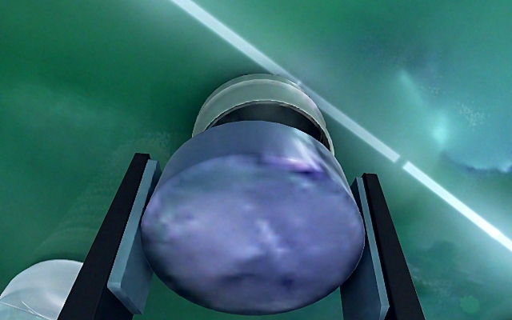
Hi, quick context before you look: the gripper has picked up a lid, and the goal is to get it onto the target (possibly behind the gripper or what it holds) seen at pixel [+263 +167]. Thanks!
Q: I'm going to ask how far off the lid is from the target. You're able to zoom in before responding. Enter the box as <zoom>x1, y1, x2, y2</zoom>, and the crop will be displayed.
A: <zoom>140, 10, 450, 320</zoom>
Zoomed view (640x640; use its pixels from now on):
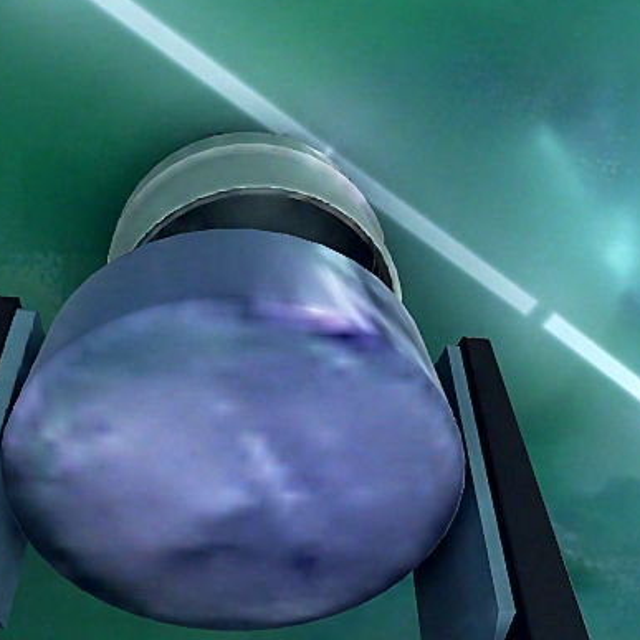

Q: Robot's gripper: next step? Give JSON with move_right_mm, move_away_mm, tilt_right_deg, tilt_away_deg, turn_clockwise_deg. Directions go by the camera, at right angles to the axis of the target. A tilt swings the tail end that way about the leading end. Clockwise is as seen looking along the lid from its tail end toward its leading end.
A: {"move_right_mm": 5.1, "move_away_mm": 0.1, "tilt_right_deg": 4, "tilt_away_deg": -4, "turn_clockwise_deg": 0}
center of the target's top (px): [254, 325]
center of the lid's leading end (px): [234, 404]
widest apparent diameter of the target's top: 299 px
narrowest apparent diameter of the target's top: 260 px
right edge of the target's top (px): [403, 309]
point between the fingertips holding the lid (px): [235, 375]
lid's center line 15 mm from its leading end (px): [232, 474]
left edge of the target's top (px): [105, 341]
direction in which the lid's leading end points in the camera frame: [0.01, -0.54, 0.84]
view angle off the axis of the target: 29 deg
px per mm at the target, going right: 5.1
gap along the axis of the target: 25.4 mm
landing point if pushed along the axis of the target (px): [228, 327]
